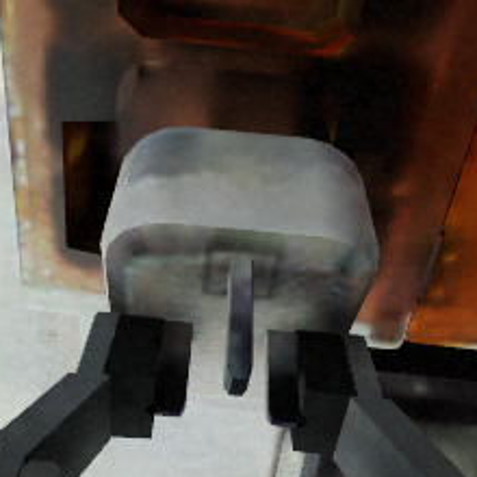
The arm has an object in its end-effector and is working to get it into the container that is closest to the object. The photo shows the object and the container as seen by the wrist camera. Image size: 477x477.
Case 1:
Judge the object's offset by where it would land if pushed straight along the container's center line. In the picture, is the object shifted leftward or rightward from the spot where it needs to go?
It's shifted rightward.

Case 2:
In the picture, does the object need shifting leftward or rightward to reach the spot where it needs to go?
It needs shifting leftward.

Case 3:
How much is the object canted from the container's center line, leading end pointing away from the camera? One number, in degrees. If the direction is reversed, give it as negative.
-15

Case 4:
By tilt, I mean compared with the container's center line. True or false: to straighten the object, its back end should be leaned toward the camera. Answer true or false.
true

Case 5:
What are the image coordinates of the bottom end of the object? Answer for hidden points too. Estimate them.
(231, 236)

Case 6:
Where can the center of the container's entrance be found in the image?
(215, 205)

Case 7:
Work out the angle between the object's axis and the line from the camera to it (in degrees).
51

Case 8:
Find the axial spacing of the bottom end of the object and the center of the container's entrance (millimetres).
15.4

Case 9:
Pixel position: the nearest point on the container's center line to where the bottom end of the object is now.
(212, 235)

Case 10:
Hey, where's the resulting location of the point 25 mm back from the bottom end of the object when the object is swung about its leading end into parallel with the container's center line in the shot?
(228, 301)

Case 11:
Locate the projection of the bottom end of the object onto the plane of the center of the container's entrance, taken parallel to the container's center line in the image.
(232, 205)
